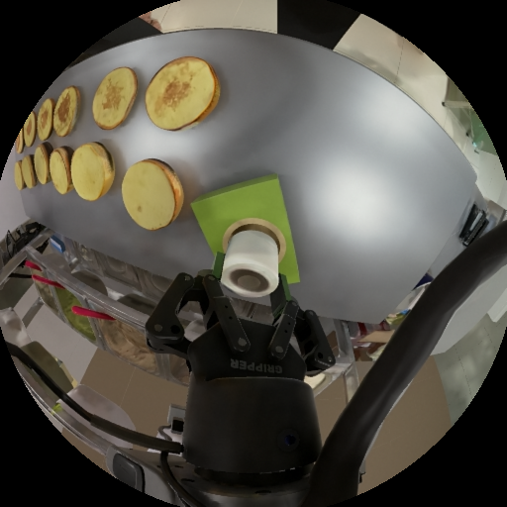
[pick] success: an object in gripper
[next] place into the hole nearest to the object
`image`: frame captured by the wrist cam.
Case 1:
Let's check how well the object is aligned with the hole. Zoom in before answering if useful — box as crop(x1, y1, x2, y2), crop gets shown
crop(190, 180, 300, 290)
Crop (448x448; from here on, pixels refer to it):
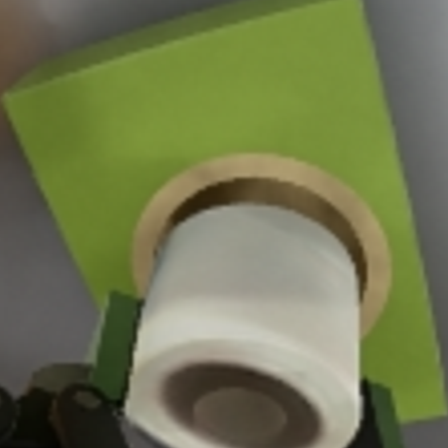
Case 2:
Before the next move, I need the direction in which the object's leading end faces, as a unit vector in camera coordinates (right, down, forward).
[0.07, -0.70, 0.71]
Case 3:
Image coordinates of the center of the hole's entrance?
(259, 274)
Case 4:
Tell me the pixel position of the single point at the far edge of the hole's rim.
(244, 355)
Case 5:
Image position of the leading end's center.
(254, 283)
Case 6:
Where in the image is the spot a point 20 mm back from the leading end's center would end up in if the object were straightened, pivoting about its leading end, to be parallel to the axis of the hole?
(246, 325)
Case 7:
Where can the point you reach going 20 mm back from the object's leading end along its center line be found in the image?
(248, 335)
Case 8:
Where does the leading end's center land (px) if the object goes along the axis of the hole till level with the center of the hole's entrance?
(256, 271)
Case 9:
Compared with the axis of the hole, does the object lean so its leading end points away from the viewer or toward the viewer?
Toward
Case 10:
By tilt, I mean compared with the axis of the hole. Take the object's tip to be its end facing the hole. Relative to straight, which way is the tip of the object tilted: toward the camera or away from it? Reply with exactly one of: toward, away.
toward
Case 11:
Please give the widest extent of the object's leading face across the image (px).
203
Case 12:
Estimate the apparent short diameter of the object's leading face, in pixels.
147
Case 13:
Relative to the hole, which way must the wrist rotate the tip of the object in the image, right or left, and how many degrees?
Right, 3 degrees
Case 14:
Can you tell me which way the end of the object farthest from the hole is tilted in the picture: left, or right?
Right
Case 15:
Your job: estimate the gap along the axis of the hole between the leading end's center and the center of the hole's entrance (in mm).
6.2
